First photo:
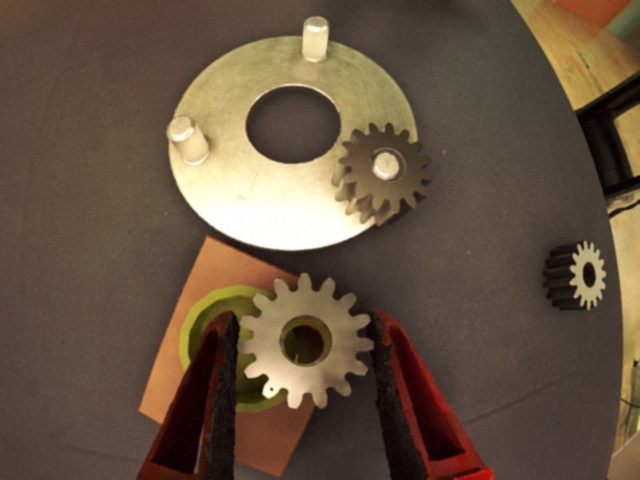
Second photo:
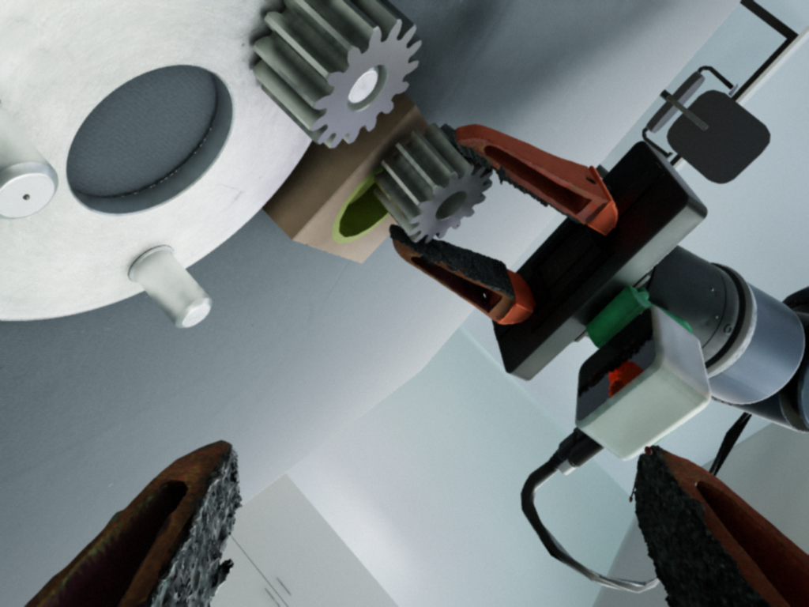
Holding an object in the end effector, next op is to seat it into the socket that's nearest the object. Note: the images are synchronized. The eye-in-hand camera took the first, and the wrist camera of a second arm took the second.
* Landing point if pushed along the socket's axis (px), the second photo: (403, 153)
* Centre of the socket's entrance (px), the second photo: (378, 198)
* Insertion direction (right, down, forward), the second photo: [-0.68, -0.70, 0.20]
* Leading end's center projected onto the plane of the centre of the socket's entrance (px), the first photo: (303, 342)
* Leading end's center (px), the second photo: (415, 164)
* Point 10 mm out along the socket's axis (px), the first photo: (236, 355)
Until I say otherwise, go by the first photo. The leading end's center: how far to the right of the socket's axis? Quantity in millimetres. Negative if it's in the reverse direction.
25.2
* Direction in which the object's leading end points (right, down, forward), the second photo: [-0.57, -0.74, 0.36]
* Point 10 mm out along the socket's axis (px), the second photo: (393, 214)
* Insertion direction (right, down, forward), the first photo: [-0.08, 0.18, 0.98]
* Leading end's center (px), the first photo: (303, 344)
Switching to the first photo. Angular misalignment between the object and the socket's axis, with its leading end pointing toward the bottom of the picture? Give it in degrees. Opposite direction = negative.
12
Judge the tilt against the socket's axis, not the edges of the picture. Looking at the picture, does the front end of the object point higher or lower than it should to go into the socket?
lower
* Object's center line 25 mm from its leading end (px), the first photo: (305, 340)
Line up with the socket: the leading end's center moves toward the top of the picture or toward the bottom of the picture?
Down
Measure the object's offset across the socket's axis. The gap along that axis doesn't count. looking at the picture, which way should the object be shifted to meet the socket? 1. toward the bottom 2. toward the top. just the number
1
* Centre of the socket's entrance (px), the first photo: (240, 351)
